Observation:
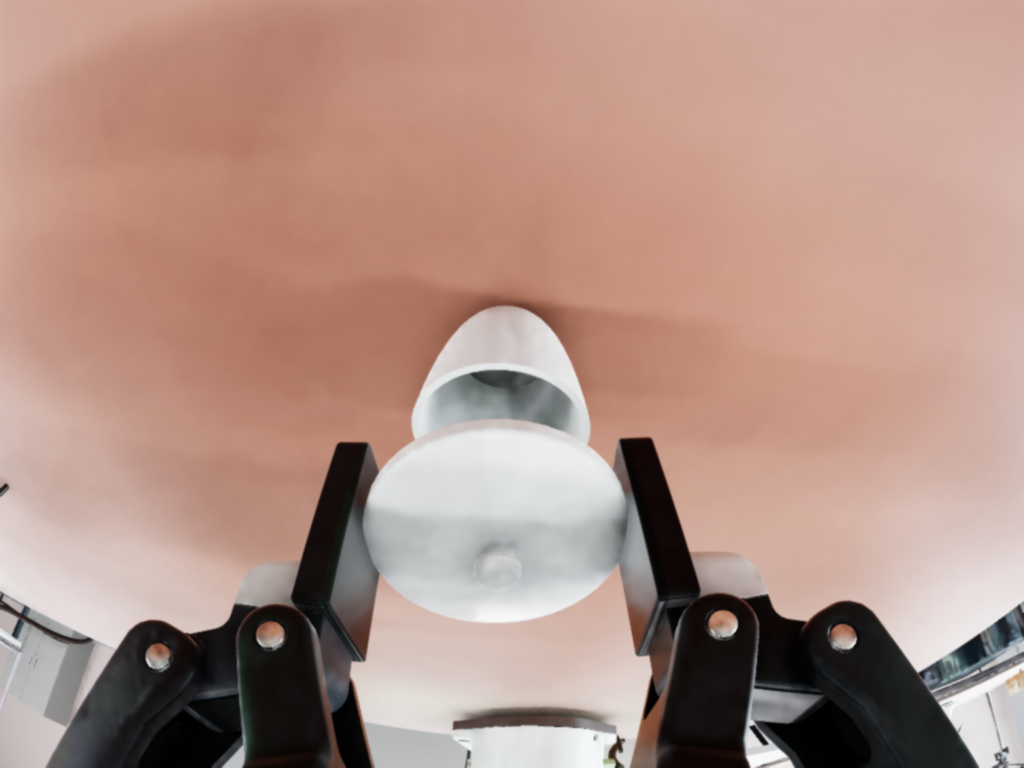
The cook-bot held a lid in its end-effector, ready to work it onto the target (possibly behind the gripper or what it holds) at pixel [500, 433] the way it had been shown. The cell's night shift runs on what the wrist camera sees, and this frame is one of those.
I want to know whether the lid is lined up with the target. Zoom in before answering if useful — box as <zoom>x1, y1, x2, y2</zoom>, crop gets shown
<zoom>280, 300, 700, 720</zoom>
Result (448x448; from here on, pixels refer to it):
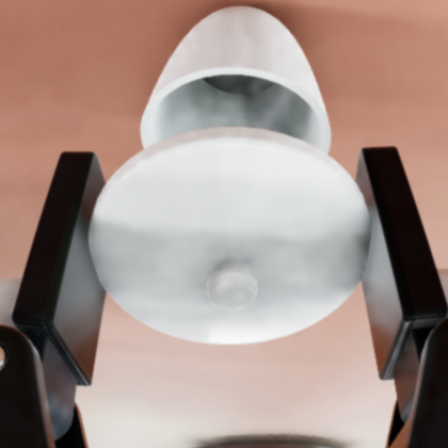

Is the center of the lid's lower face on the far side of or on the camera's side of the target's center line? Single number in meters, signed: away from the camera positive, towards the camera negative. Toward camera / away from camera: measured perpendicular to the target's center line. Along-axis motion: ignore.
-0.004

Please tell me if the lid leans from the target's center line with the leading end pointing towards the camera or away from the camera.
Away

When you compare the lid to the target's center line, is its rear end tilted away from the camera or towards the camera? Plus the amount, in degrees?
14.5° towards

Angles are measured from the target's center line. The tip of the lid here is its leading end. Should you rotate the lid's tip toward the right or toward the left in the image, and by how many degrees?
Toward the right, 3.4°

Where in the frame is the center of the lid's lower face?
[230, 244]

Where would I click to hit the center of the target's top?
[235, 142]

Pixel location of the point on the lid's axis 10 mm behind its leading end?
[232, 284]

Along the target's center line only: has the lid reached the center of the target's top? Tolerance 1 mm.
No

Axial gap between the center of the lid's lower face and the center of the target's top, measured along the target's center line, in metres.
0.029 m

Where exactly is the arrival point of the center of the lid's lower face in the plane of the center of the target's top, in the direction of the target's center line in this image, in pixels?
[237, 130]
